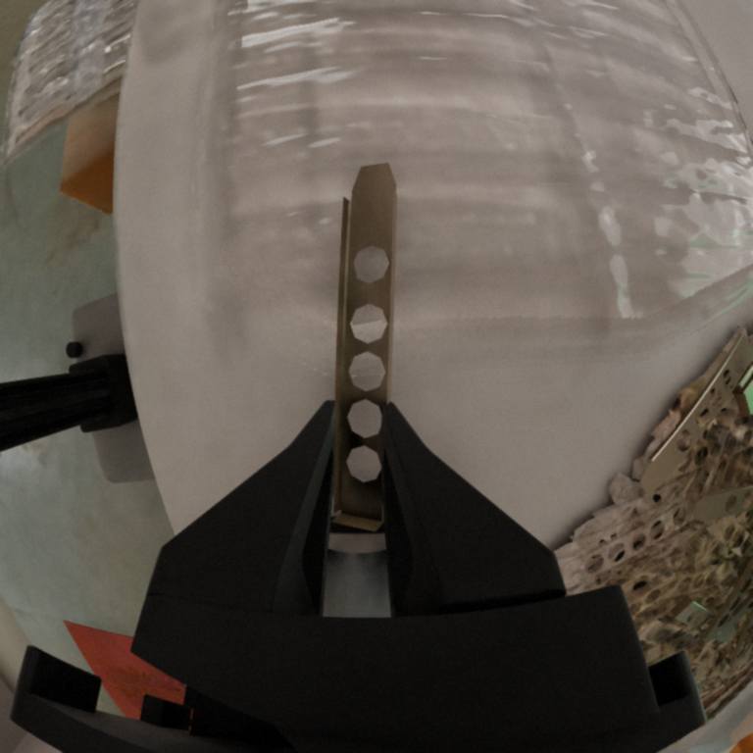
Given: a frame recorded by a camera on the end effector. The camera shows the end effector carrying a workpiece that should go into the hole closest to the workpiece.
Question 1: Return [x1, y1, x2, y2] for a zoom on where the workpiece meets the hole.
[230, 350, 480, 600]
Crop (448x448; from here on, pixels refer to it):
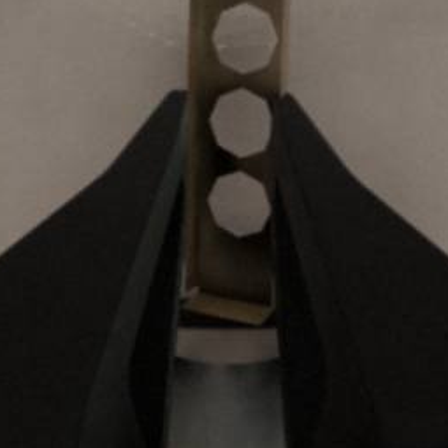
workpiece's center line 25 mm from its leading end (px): [229, 179]
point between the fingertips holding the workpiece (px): [230, 117]
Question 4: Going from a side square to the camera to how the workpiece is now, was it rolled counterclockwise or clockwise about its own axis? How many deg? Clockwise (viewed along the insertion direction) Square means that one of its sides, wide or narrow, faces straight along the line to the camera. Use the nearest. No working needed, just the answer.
24° clockwise
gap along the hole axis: 1 mm
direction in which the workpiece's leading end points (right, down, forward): [-0.02, 1.00, 0.09]
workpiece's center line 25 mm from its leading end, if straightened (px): [227, 179]
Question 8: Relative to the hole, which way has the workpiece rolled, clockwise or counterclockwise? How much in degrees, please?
23° clockwise
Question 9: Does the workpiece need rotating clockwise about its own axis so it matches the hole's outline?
no
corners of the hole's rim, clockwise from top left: [176, 298], [282, 298], [287, 327], [171, 327]
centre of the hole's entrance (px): [229, 313]
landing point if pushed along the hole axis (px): [228, 311]
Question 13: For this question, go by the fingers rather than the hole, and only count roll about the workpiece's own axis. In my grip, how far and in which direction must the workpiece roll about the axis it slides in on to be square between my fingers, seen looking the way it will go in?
24° counterclockwise
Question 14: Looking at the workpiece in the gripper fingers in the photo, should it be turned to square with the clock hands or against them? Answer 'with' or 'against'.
against
